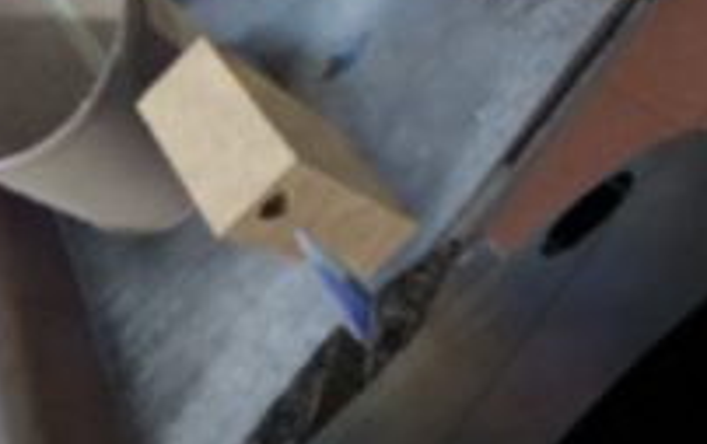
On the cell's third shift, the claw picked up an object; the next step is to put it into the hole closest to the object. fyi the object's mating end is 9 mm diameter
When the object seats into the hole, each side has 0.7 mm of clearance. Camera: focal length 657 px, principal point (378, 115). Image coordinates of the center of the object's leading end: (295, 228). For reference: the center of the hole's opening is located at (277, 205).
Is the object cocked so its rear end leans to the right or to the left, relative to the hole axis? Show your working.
Leading end at (295, 228)
20 mm back along its center line: (343, 286)
If it were straight, that would be at (337, 288)
The difference has a component of 5.9 px to the right
At about 4.22 px/mm, that's 5.9 / 4.22 = 1.4 mm
Its rear end leans asin(1.4 / 20) = 4° that way, so its leading end points to the left
Answer: right
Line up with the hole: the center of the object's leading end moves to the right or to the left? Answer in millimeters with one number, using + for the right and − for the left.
-0.4
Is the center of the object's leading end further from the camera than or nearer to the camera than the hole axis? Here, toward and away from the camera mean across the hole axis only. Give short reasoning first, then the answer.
Leading end at (295, 228), hole at (277, 205)
Gap along the axis ≈ 6.9 mm
Pushed straight in, it lands at (281, 209)
Its miss has a component of 5.8 px further from the camera
Scale that way ≈ 1.97 px/mm
Offset = 5.8 / 1.97 = 2.9 mm
Answer: further
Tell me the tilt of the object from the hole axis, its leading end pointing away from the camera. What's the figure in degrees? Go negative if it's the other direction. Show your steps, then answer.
Leading end at (295, 228)
20 mm back along its center line: (343, 286)
If it were straight, that would be at (337, 288)
The difference has a component of 3.5 px further from the camera
At about 1.6 px/mm, that's 3.5 / 1.6 = 2.2 mm
Its rear end leans asin(2.2 / 20) = 6° that way, so its leading end points nearer to the camera
Answer: -6
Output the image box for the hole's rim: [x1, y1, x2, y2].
[259, 190, 294, 219]
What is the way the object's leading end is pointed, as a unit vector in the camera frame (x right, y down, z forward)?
[-0.64, -0.64, 0.42]
